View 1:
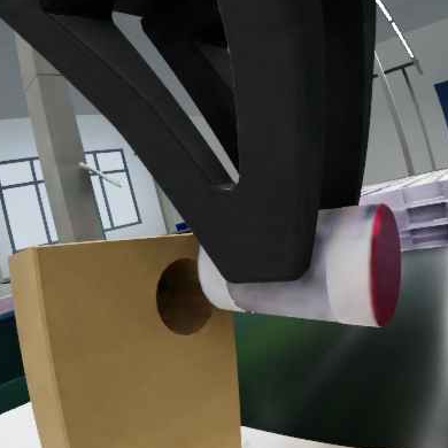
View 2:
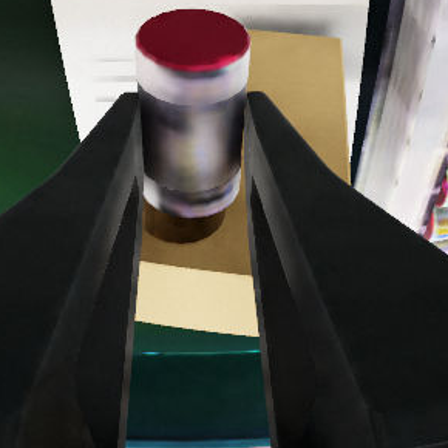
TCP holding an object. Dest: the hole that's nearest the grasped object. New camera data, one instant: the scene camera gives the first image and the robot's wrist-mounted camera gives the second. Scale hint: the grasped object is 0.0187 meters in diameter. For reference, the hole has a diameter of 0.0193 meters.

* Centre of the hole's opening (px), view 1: x=187, y=296
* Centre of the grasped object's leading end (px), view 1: x=227, y=264
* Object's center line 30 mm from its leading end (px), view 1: x=367, y=265
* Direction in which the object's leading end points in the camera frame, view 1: [-0.57, 0.01, 0.82]
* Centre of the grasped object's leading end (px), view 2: x=189, y=184
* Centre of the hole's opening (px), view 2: x=180, y=208
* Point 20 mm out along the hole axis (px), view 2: x=182, y=145
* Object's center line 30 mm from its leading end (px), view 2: x=192, y=54
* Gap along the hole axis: 17.2 mm
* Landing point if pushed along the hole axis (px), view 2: x=186, y=235
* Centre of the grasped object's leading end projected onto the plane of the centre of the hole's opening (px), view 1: x=176, y=269

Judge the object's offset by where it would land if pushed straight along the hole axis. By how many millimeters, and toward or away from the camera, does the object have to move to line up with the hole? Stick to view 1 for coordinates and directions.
3.3 mm away from the camera.

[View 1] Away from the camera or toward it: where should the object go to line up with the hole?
Away from it

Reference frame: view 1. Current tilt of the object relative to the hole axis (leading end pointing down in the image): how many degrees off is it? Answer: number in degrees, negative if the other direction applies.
-4.6

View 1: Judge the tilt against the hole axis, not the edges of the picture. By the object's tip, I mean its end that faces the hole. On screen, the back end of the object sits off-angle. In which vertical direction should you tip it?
Up

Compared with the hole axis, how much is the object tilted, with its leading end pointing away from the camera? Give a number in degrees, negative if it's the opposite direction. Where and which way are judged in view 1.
-2.4

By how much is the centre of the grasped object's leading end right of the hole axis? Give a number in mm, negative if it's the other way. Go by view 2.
1.7

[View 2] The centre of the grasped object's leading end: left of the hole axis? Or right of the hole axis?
Right
